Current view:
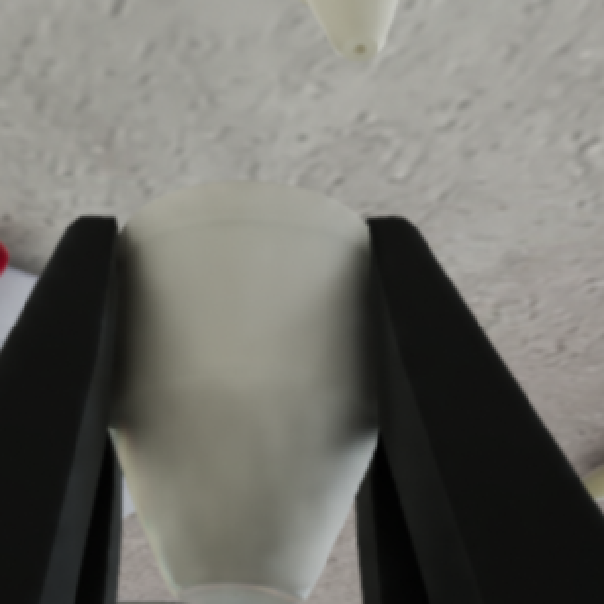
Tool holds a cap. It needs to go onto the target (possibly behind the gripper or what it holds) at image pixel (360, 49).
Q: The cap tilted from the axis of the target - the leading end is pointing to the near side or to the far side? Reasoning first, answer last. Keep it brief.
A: Leading end at (246, 250)
20 mm back along its center line: (240, 511)
If it were straight, that would be at (264, 504)
The difference has a component of 6.8 px to the far side
At about 6.06 px/mm, that's 6.8 / 6.06 = 1.1 mm
Its rear end leans asin(1.1 / 20) = 3° that way, so its leading end points to the near side
=> Near side
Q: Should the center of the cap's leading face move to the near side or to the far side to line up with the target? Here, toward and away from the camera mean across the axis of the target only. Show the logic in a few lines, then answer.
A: Leading end at (246, 250), target at (360, 49)
Gap along the axis ≈ 15.6 mm
Pushed straight on, it lands at (235, 93)
Its miss has a component of 29.0 px to the far side
Scale that way ≈ 8.42 px/mm
Offset = 29.0 / 8.42 = 3.4 mm
=> Near side
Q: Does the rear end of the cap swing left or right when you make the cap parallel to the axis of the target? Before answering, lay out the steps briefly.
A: Leading end at (246, 250)
20 mm back along its center line: (240, 511)
If it were straight, that would be at (264, 504)
The difference has a component of 25.7 px left
At about 15.2 px/mm, that's 25.7 / 15.2 = 1.7 mm
Its rear end leans asin(1.7 / 20) = 5° that way, so its leading end points right
=> Right
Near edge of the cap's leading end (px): (231, 178)
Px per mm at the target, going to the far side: 8.7
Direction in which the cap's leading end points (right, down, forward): [0.05, -0.85, 0.52]
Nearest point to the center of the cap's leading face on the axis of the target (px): (384, 208)
